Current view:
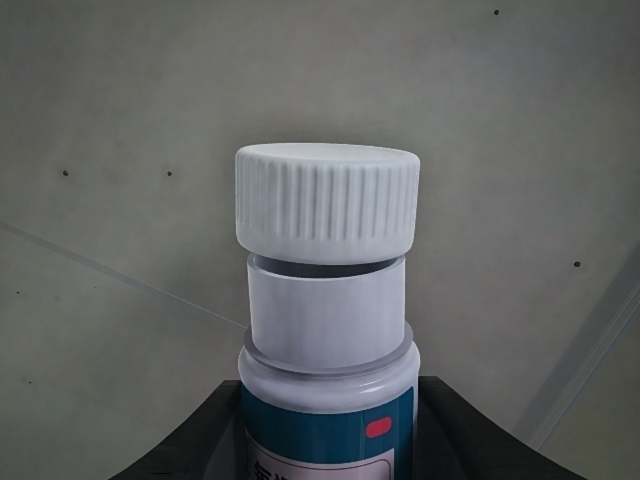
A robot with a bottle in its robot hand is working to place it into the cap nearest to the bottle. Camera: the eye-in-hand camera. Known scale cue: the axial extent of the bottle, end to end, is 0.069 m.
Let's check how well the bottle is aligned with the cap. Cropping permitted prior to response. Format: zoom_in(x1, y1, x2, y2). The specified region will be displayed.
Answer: zoom_in(130, 120, 490, 480)
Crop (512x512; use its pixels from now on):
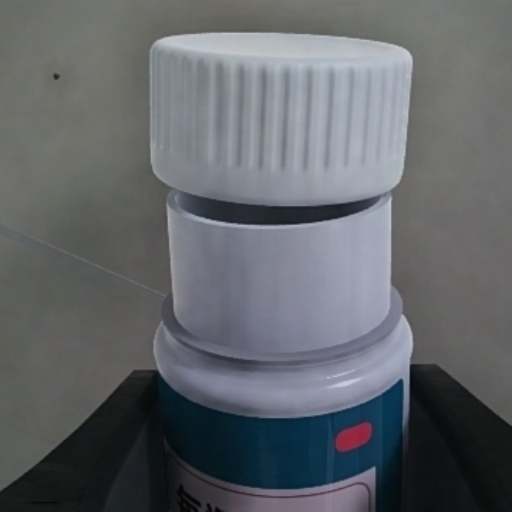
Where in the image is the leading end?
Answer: (278, 191)
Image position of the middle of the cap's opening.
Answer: (276, 168)
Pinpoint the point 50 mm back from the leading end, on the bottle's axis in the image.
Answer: (287, 499)
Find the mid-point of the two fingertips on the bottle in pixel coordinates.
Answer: (283, 419)
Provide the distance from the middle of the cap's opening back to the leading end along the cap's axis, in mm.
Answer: 2 mm
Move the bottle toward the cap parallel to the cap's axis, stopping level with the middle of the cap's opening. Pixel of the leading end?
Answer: (279, 177)
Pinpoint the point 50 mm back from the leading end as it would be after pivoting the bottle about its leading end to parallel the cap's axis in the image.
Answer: (266, 496)
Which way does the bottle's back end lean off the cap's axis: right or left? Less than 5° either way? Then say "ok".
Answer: ok
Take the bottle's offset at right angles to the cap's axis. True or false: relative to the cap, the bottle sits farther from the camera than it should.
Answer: False
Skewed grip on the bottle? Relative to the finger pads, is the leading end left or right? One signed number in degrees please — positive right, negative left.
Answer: -1
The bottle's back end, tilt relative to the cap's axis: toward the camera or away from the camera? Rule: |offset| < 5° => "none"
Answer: none
